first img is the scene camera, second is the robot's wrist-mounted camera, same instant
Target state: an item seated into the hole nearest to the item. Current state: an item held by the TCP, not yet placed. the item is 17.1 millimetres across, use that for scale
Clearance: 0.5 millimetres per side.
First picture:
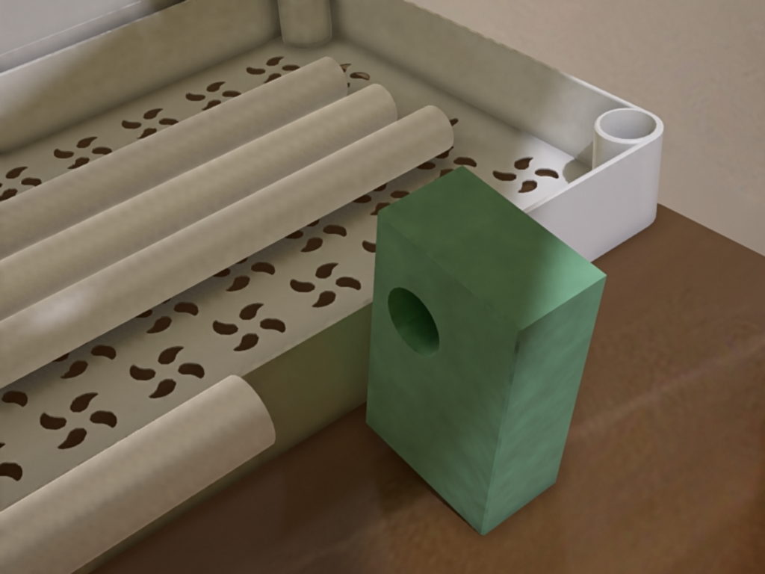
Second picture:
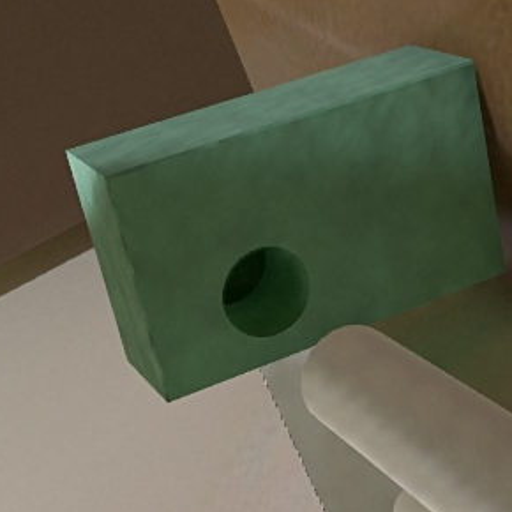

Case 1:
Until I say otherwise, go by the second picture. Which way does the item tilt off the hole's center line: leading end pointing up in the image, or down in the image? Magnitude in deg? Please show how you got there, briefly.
Leading end at [349, 375]
30 mm back along its center line: [443, 442]
If it were straight, that would be at [442, 444]
The difference has a component of 1.4 px up in the image
At about 6.45 px/mm, that's 1.4 / 6.45 = 0.2 mm
Its back end leans asin(0.2 / 30) = 0° that way
Answer: 0°

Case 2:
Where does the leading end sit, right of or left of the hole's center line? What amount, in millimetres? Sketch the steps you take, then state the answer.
Leading end at [349, 375], hole at [266, 292]
Gap along the axis ≈ 47.4 mm
Pushed straight in, it lands at [240, 295]
Its miss has a component of 26.6 px left
Scale that way ≈ 4.9 px/mm
Offset = 26.6 / 4.9 = 5.4 mm
Answer: 5.4 mm left

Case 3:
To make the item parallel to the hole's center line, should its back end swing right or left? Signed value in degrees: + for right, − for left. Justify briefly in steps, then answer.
Leading end at [349, 375]
30 mm back along its center line: [443, 442]
If it were straight, that would be at [442, 444]
The difference has a component of 1.6 px right
At about 6.26 px/mm, that's 1.6 / 6.26 = 0.3 mm
Its back end leans asin(0.3 / 30) = 1° that way, so its leading end points left
Answer: -1
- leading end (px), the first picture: [250, 410]
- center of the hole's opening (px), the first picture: [413, 322]
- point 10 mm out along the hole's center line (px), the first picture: [380, 342]
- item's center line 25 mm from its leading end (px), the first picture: [151, 471]
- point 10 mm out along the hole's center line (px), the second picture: [287, 306]
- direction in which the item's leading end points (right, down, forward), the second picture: [-0.46, -0.29, 0.84]
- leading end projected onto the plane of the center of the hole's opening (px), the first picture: [418, 309]

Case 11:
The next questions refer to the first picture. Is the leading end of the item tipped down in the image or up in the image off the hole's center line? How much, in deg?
1° up
